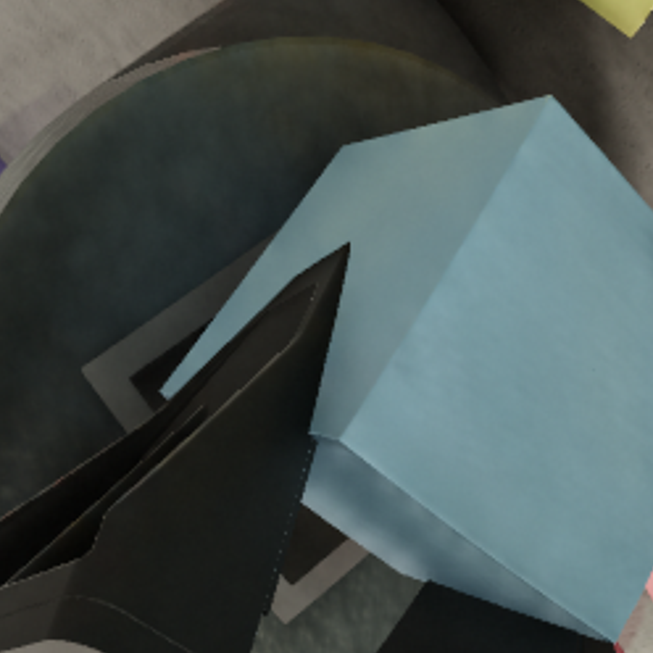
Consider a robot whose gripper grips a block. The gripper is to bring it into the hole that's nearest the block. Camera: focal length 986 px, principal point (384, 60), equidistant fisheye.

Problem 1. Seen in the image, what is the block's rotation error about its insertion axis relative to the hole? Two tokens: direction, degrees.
anticlockwise 14.0
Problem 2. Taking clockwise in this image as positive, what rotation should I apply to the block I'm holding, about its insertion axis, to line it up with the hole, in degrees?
+14.0°
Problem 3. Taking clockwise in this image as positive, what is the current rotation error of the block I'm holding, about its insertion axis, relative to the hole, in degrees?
-14.0°
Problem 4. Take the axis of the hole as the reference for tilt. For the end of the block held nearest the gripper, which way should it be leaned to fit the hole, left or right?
left
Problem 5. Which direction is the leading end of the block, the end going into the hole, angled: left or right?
left
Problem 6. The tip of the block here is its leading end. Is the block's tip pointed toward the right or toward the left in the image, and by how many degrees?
Toward the left, 7.0°
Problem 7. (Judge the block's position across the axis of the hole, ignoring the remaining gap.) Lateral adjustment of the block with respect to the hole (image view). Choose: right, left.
Right
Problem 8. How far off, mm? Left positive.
1.1 mm
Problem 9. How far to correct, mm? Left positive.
-1.1 mm
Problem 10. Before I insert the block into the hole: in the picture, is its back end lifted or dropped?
Lifted
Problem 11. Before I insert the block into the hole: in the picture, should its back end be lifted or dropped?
Dropped
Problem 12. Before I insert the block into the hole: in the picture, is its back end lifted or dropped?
Lifted
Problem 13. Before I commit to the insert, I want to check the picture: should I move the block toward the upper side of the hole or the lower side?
Move it toward the lower side in the picture.
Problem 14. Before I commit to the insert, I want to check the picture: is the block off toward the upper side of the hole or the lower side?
It's off toward the upper side in the picture.
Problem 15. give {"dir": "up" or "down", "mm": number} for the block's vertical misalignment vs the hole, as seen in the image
{"dir": "up", "mm": 16.3}
